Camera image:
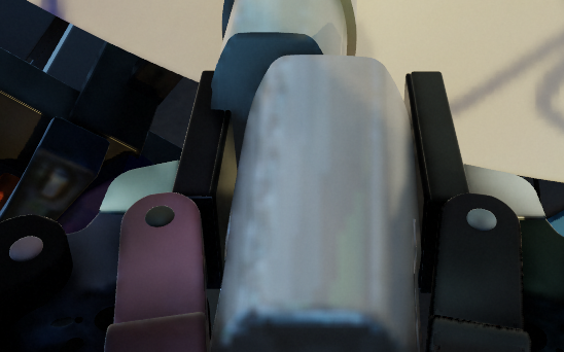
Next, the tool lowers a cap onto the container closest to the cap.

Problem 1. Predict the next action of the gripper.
Swing the cap's rear end 6° toward the viewer, pivoting on its leading end. Move the cap 0.0098 m to the left and 0.0010 m away from the viewer. Then guide it straight on.
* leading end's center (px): [328, 150]
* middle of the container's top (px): [276, 120]
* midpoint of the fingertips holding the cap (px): [320, 109]
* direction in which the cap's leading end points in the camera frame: [0.08, -0.64, 0.77]
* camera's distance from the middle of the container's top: 13.7 cm
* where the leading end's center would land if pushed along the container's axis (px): [330, 121]
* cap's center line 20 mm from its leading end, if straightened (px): [323, 241]
